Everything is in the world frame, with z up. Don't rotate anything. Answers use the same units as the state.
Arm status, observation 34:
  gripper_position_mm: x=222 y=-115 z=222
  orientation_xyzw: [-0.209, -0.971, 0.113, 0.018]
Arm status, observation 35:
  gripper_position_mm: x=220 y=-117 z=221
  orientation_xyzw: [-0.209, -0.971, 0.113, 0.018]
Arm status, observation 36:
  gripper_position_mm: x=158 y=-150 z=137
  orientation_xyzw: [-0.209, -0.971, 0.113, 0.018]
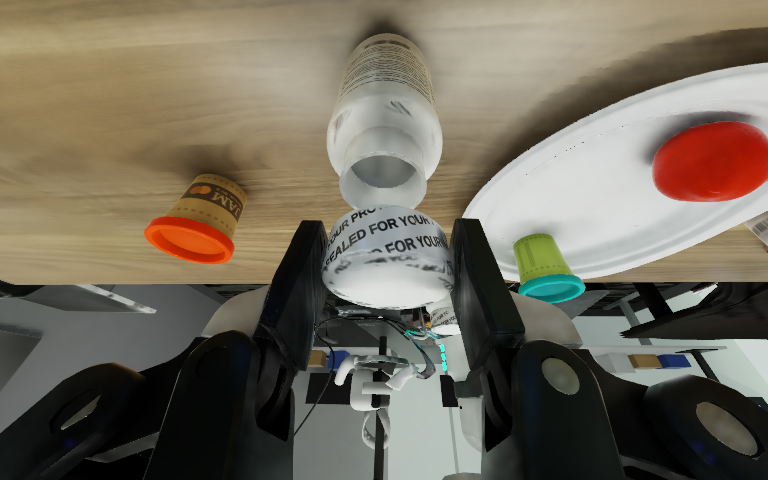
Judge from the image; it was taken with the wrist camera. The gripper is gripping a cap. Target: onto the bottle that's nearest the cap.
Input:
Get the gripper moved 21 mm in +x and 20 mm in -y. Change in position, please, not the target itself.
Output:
x=21 y=-20 z=0
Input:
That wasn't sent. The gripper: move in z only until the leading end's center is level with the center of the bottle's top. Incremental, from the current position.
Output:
x=0 y=0 z=-17
